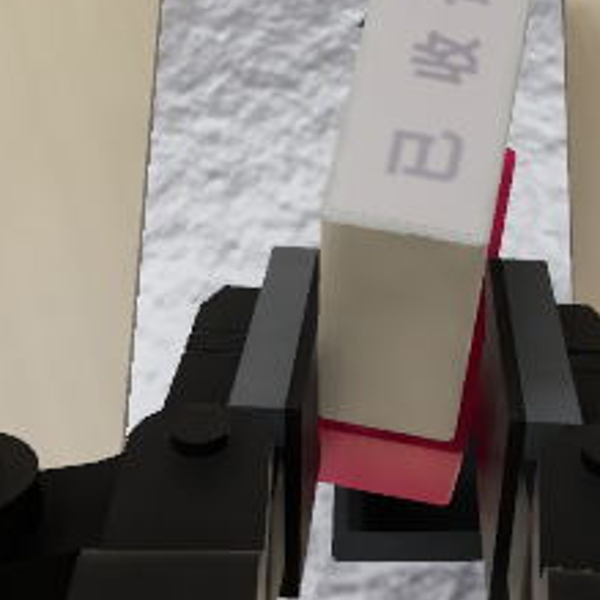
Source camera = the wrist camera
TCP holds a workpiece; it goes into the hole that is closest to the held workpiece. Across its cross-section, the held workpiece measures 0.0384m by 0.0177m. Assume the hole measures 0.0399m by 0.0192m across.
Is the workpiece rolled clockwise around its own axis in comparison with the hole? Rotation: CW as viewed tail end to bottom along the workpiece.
yes
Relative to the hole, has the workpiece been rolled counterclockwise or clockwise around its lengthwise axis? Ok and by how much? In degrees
10° clockwise
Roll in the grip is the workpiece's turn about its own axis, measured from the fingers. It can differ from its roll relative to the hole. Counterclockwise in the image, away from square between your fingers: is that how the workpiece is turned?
No
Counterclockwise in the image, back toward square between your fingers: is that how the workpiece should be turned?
Yes
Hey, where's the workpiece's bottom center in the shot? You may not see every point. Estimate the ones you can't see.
[406, 352]
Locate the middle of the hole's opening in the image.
[417, 392]
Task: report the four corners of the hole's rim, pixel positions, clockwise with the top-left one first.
[353, 264], [484, 260], [486, 531], [346, 532]
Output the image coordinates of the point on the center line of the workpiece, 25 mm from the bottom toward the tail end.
[416, 268]
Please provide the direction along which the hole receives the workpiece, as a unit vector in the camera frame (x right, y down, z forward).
[0.11, 0.31, 0.94]
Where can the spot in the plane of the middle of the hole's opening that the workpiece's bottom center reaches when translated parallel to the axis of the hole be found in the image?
[419, 391]
